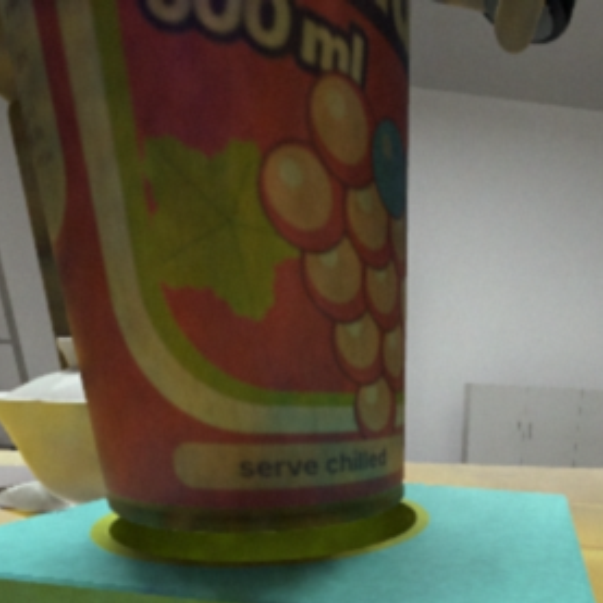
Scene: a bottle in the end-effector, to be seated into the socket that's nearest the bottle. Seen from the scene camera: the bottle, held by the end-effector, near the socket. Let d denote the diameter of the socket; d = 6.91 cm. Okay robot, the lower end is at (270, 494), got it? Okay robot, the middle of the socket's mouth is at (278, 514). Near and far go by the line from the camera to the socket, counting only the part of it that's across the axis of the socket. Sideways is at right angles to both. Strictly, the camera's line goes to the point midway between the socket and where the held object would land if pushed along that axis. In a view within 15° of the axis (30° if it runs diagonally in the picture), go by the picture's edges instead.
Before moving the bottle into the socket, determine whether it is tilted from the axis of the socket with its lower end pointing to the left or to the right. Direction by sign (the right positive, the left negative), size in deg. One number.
0
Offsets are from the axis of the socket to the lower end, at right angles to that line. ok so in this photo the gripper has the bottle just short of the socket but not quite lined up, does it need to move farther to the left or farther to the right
farther to the right
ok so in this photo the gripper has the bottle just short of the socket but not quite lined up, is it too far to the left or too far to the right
too far to the left
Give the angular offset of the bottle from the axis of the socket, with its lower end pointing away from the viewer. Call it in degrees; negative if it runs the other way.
1
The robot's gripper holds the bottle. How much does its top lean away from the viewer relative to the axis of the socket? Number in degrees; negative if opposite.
-1
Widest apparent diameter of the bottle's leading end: 295 px
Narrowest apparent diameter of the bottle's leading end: 64 px
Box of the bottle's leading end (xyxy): [108, 469, 403, 534]
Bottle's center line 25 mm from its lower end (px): (260, 386)
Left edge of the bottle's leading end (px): (113, 499)
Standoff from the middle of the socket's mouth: 5.1 mm
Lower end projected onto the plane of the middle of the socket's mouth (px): (272, 514)
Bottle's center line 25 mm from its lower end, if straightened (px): (261, 386)
